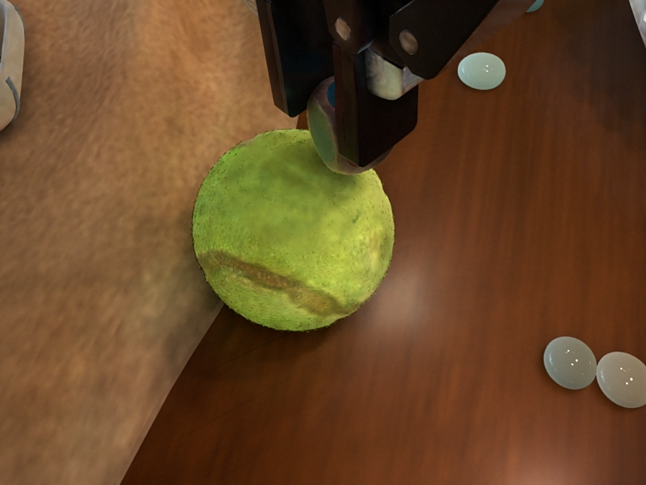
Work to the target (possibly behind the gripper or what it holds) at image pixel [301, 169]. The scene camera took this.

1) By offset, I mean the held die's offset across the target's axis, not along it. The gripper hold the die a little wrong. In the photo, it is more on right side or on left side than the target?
Right side
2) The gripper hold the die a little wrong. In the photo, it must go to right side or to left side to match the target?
Left side
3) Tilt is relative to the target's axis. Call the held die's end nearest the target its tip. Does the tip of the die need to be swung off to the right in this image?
No.
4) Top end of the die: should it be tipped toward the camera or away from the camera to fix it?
toward
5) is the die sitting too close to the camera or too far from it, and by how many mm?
too far from the camera, 6.0 mm
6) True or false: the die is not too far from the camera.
False
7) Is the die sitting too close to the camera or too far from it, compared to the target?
Too far
